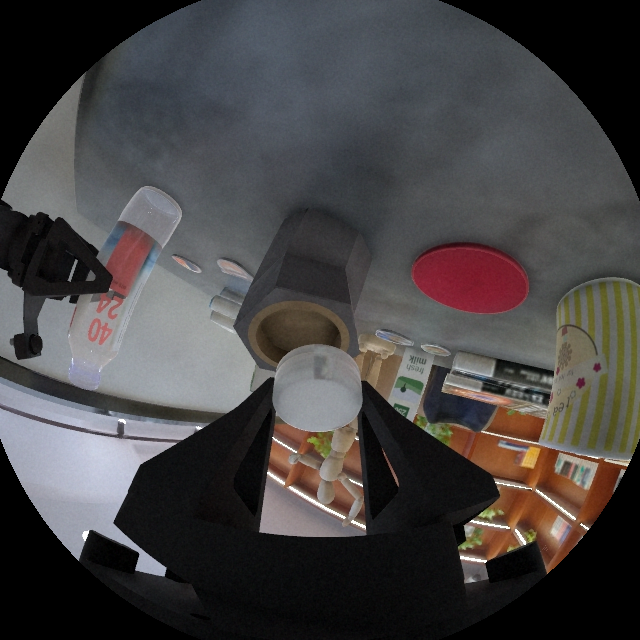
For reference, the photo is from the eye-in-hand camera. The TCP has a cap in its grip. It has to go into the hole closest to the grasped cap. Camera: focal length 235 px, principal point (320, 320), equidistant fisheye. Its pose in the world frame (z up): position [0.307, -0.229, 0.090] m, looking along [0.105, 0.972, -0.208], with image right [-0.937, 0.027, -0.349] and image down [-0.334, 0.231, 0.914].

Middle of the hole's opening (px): (298, 342)
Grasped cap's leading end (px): (317, 377)
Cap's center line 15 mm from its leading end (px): (317, 399)
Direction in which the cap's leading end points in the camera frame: [0.00, -0.45, 0.89]
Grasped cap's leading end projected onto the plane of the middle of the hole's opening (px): (318, 351)
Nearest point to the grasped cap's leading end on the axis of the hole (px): (295, 369)
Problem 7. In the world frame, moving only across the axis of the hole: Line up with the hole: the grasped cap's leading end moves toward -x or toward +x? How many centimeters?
1.12 cm +x
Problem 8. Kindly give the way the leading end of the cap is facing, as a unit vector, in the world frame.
[0.24, 0.76, -0.60]
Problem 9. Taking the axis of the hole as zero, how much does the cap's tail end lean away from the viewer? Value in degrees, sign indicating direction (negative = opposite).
-13.7
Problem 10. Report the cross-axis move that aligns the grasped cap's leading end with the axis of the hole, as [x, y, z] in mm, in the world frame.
[11.2, -5.8, -0.2]
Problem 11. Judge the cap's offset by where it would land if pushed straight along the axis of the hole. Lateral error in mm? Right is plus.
11.0 mm
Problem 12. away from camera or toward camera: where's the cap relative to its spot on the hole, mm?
away from camera, 6.1 mm
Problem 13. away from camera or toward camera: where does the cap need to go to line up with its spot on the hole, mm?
toward camera, 6.1 mm
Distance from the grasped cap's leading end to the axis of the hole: 1.26 cm
